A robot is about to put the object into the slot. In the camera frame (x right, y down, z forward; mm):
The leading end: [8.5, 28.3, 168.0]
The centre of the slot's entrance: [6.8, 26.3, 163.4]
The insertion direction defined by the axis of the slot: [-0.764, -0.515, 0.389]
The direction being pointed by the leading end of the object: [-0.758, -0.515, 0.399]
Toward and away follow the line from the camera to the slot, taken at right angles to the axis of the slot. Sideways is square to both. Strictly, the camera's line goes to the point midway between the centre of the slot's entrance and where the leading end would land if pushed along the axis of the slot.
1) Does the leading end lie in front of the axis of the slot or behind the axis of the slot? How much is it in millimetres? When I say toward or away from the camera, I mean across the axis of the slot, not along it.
Behind, 5.2 mm
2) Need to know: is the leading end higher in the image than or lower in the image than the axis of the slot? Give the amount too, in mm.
Lower, 0.1 mm
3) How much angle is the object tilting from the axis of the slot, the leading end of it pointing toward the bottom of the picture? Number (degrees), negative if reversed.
0
